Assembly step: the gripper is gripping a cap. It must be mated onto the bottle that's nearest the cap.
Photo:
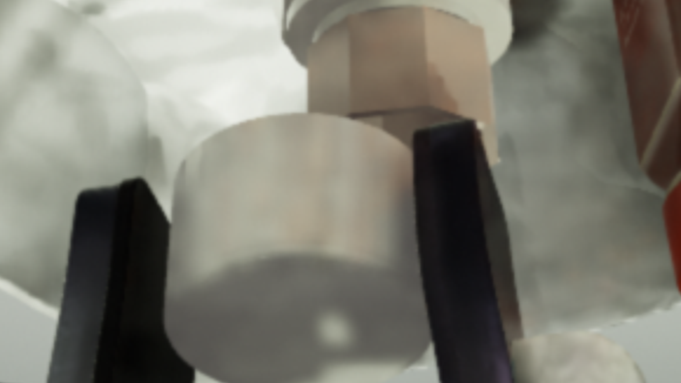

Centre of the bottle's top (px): x=404, y=154
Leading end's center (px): x=301, y=197
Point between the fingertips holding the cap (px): x=296, y=191
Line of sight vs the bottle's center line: 63.3 deg
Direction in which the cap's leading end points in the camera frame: [0.00, -0.69, 0.72]
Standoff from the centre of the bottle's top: 9.4 mm
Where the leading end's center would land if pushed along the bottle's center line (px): x=302, y=126
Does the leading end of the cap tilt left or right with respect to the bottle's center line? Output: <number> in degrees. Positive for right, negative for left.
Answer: -0.3
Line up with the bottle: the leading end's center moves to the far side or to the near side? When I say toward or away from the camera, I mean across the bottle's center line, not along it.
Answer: Far side
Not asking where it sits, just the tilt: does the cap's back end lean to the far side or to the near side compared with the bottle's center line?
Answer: Near side
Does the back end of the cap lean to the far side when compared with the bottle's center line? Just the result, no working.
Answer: No
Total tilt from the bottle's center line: 12.3 deg
